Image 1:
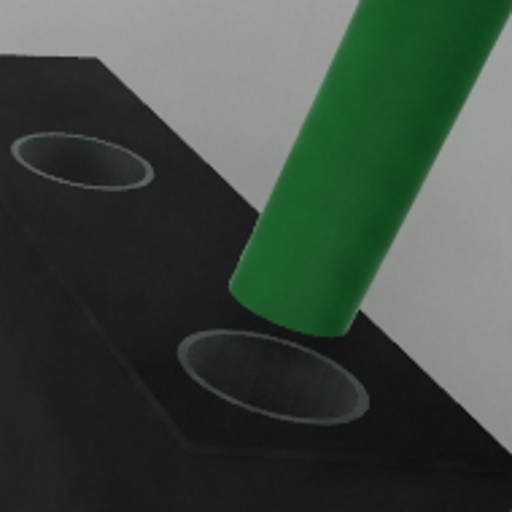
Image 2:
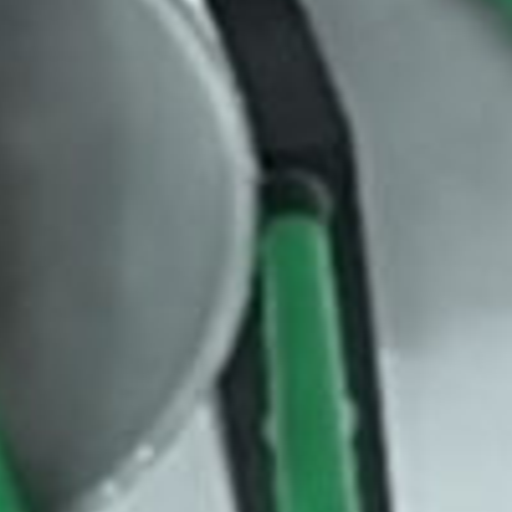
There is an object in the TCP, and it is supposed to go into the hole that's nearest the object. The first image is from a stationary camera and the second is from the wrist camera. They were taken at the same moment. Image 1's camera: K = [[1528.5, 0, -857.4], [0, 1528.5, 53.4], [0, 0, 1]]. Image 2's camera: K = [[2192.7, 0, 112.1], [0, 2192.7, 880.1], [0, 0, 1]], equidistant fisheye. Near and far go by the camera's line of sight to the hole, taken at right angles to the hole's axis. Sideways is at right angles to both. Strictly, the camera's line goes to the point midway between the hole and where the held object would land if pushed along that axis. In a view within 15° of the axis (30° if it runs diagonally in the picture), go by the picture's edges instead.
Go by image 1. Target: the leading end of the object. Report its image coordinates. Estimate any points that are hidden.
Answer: (287, 306)

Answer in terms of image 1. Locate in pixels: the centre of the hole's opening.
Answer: (271, 374)

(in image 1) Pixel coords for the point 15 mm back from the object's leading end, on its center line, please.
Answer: (375, 127)

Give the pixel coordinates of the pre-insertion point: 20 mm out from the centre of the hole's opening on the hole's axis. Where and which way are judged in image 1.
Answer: (346, 139)

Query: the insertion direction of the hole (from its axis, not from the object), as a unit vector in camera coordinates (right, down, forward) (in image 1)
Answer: [0.03, 0.92, 0.40]

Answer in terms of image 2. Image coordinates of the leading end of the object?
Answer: (293, 241)

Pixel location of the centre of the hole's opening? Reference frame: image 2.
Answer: (281, 212)

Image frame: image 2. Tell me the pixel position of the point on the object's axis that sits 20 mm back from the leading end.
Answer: (303, 350)

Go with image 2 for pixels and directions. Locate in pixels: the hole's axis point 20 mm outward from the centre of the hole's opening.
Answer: (313, 313)

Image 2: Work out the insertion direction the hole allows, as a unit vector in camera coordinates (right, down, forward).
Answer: [-0.13, -0.79, 0.60]

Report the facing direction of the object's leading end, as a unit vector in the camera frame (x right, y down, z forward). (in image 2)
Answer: [0.01, -0.82, 0.58]

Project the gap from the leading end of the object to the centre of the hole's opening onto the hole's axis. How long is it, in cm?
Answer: 0.6 cm

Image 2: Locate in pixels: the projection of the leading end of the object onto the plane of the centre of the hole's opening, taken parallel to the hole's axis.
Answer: (284, 212)

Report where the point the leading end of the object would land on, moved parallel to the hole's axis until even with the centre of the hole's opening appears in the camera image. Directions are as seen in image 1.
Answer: (266, 374)

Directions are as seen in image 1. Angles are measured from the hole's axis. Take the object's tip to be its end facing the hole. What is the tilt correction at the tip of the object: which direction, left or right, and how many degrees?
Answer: Right, 6°
